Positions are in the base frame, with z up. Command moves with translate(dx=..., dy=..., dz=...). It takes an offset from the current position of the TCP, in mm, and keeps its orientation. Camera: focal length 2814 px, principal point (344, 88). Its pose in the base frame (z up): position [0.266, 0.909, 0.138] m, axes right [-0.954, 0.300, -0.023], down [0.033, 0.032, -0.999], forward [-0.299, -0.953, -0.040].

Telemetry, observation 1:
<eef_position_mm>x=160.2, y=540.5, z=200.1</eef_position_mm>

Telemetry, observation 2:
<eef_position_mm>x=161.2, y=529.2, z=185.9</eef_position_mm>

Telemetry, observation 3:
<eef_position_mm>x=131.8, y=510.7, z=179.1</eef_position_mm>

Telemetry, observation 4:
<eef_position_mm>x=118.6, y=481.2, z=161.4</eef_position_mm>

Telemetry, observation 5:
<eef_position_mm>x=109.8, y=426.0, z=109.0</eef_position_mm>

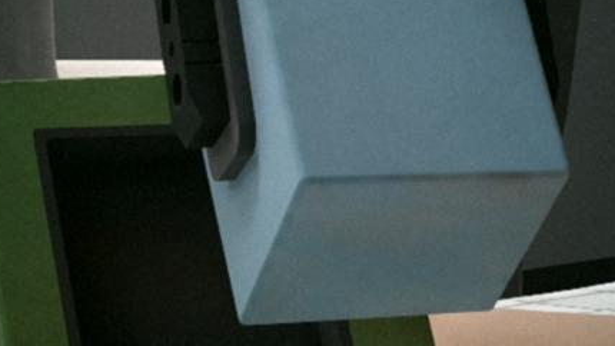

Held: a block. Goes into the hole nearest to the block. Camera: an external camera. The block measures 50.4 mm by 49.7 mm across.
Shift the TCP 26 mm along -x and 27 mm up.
translate(dx=-26.0, dy=0.0, dz=27.0)
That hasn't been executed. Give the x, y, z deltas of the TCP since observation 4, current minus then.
x=-8.8, y=-55.2, z=-52.4
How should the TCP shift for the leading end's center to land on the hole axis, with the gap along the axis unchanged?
translate(dx=21.6, dy=-4.1, dz=6.1)
